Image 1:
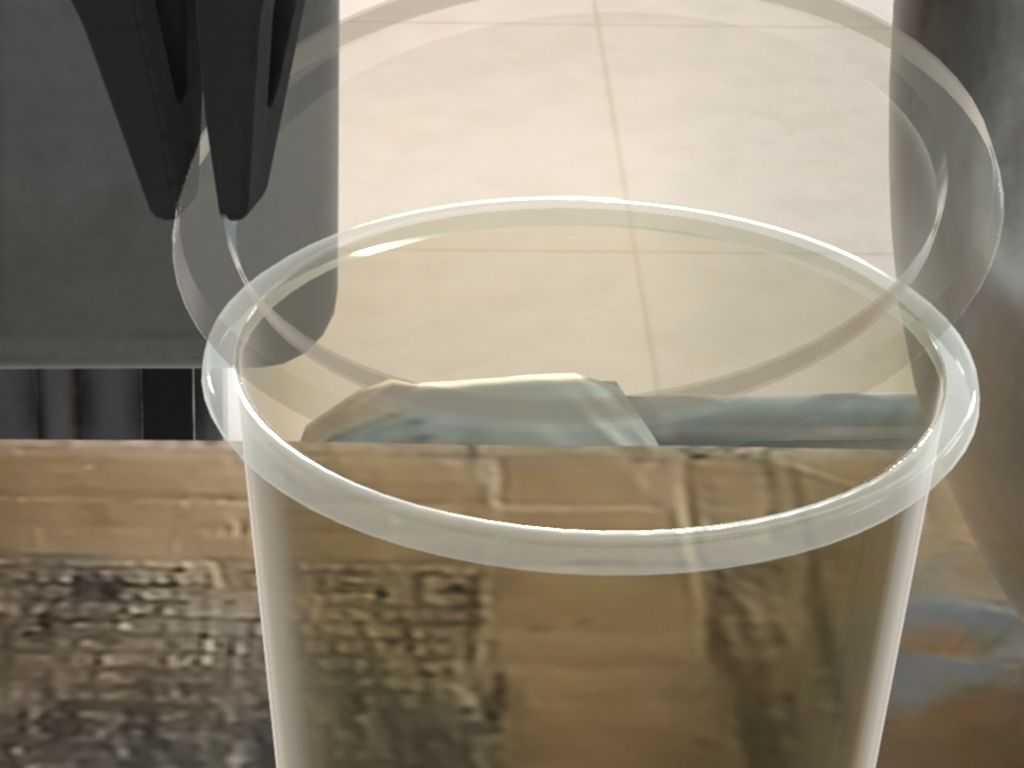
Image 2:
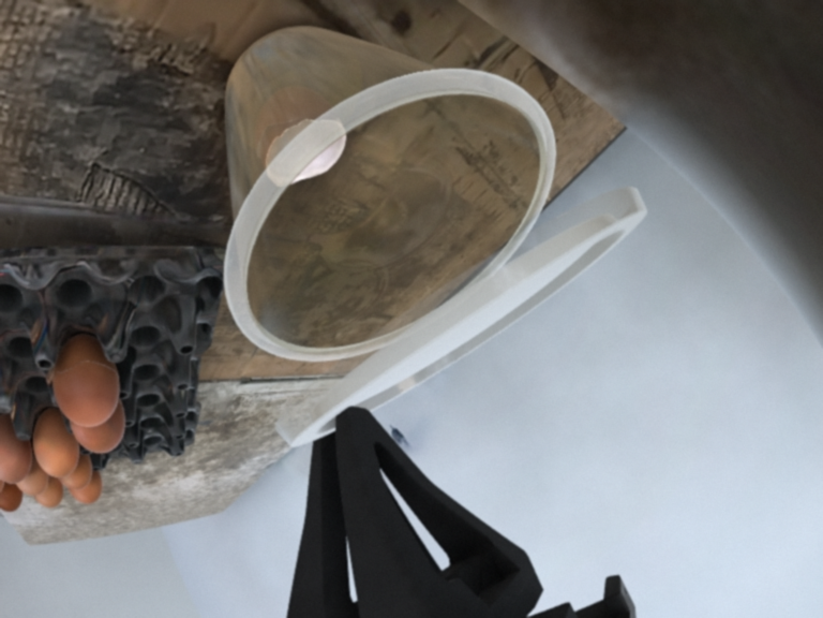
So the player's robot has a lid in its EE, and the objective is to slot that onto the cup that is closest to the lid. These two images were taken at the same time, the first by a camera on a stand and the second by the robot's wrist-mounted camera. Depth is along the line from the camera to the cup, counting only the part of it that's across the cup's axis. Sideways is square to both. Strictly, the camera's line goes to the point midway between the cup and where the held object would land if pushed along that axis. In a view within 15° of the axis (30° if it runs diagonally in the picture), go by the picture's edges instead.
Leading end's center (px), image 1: (585, 205)
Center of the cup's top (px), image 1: (591, 353)
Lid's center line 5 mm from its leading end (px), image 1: (583, 175)
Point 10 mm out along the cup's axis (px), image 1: (594, 289)
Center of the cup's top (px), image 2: (417, 254)
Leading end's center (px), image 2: (466, 324)
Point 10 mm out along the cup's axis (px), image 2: (436, 278)
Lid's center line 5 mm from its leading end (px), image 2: (476, 339)
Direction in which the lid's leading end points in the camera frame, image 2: [-0.52, -0.82, 0.22]
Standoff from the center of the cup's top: 25 mm
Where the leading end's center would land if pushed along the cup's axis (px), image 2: (420, 261)
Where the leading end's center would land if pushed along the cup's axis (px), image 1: (578, 366)
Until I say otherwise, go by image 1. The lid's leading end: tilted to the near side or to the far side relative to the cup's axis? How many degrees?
11° to the far side
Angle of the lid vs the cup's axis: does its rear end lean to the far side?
No
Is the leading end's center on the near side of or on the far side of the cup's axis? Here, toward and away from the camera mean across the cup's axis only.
Near side
